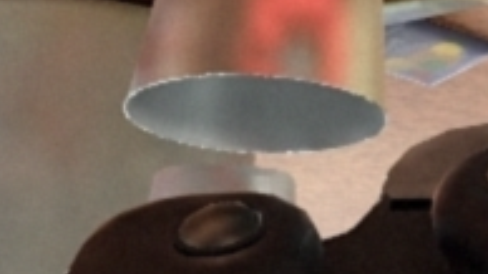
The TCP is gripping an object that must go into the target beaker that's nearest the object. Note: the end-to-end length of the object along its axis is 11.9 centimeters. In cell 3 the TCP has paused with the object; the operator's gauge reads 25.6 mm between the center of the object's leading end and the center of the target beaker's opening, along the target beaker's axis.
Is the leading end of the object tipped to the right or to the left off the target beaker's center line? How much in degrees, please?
Left, 0.9 degrees
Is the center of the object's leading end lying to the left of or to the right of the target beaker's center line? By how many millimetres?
Left, 10.2 mm
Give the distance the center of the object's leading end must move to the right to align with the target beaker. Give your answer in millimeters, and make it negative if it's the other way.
+10.2
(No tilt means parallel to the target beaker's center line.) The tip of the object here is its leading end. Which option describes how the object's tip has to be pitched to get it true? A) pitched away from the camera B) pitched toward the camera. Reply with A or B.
A
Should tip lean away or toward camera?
away
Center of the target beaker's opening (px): (258, 116)
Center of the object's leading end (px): (226, 171)
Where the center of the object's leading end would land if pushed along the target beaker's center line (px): (233, 115)
